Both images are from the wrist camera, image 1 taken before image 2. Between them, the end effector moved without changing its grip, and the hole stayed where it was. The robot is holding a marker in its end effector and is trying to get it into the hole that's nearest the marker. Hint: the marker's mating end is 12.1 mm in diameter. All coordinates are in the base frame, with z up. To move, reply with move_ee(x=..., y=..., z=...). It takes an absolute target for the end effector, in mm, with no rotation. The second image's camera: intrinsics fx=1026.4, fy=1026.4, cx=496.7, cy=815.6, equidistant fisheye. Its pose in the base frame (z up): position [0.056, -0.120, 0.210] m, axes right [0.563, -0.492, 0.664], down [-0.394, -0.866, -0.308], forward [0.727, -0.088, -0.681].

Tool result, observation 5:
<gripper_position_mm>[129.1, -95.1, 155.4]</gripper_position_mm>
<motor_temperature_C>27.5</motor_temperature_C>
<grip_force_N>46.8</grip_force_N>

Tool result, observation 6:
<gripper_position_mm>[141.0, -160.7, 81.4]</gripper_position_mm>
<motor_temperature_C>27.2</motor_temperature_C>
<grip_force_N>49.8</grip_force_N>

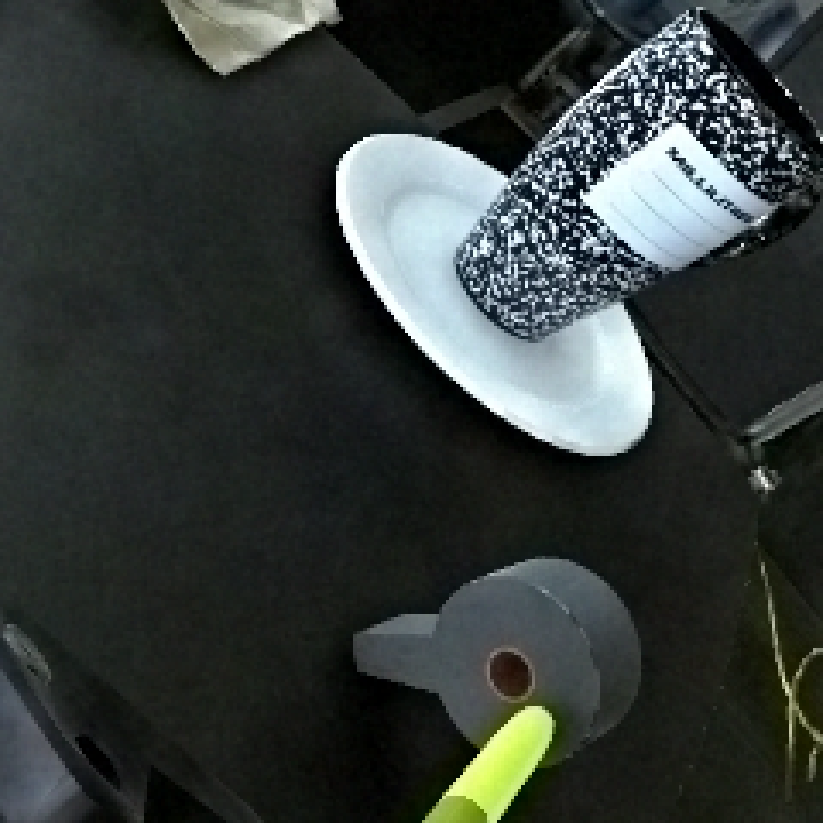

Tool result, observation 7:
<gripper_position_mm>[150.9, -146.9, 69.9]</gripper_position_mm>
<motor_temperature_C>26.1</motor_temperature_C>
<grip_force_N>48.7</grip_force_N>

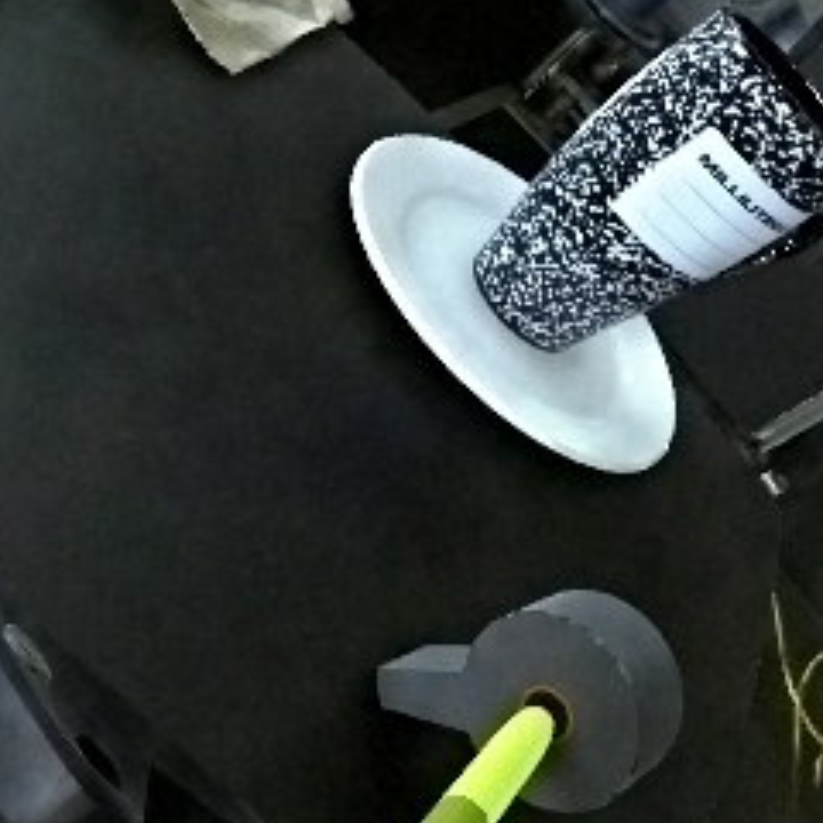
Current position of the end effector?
[150.9, -146.9, 69.9]
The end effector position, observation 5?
[129.1, -95.1, 155.4]
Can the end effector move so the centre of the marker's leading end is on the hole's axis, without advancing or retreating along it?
move_ee(x=150.9, y=-146.5, z=70.5)
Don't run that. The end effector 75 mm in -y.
move_ee(x=150.9, y=-221.9, z=69.9)
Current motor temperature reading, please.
26.1 C
